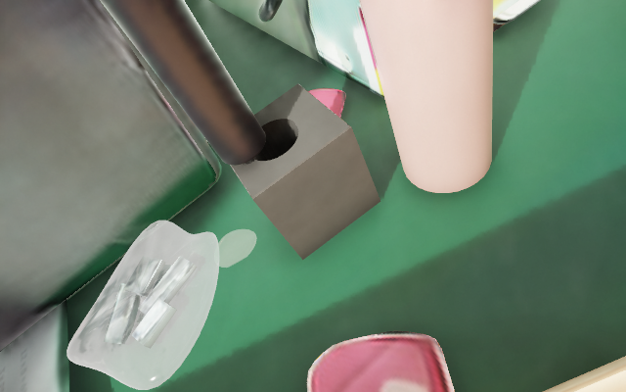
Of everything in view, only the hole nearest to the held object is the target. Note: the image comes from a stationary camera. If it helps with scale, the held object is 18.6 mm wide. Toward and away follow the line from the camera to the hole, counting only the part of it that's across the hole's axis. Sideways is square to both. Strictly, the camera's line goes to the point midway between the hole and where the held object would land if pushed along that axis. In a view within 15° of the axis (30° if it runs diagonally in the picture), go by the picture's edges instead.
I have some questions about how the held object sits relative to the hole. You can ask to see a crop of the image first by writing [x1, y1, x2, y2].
[70, 0, 340, 270]
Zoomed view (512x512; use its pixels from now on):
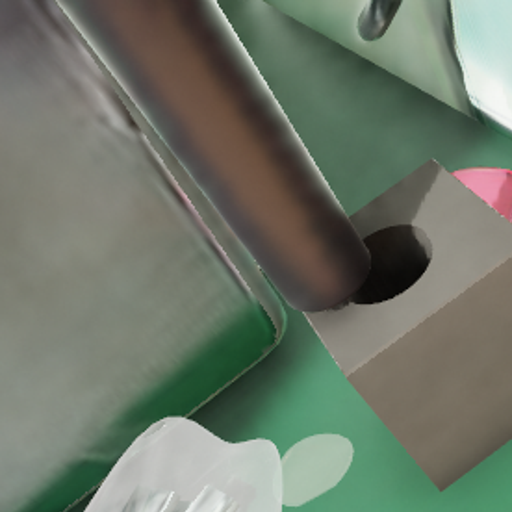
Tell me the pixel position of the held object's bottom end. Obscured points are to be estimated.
(330, 279)
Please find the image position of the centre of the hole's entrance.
(383, 263)
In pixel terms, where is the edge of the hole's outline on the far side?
(364, 237)
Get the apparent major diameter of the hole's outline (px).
107 px
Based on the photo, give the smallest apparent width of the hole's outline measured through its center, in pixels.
67 px
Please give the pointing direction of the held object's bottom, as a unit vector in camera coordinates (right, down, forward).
[0.37, 0.63, 0.69]
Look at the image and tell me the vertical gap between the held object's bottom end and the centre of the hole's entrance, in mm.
1.7 mm
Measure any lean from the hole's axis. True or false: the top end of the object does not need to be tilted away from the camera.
True
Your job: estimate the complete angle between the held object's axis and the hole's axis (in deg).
4.9°
